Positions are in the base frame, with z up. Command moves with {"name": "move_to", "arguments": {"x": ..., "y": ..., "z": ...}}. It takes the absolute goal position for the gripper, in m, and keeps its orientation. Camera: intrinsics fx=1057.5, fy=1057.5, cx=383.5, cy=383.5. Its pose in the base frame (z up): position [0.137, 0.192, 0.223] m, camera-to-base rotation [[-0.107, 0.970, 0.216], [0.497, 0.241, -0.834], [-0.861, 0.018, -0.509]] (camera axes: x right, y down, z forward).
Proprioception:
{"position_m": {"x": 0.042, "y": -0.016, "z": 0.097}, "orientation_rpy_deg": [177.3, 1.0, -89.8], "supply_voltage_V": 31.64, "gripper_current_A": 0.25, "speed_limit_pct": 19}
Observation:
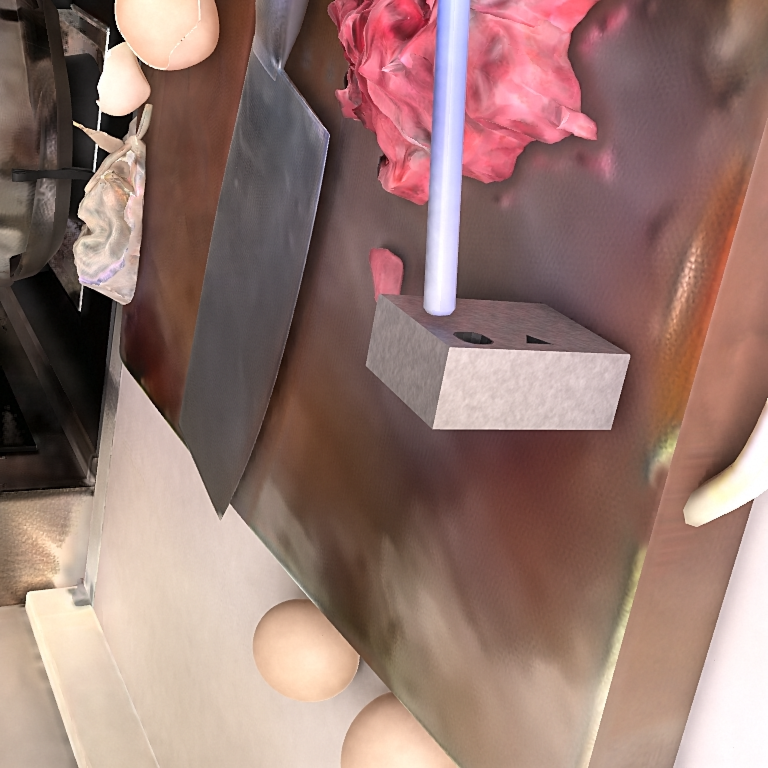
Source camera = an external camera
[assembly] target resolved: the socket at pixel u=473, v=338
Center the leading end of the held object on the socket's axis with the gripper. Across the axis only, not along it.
{"name": "move_to", "arguments": {"x": 0.043, "y": -0.007, "z": 0.092}}
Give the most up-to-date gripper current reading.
0.25 A
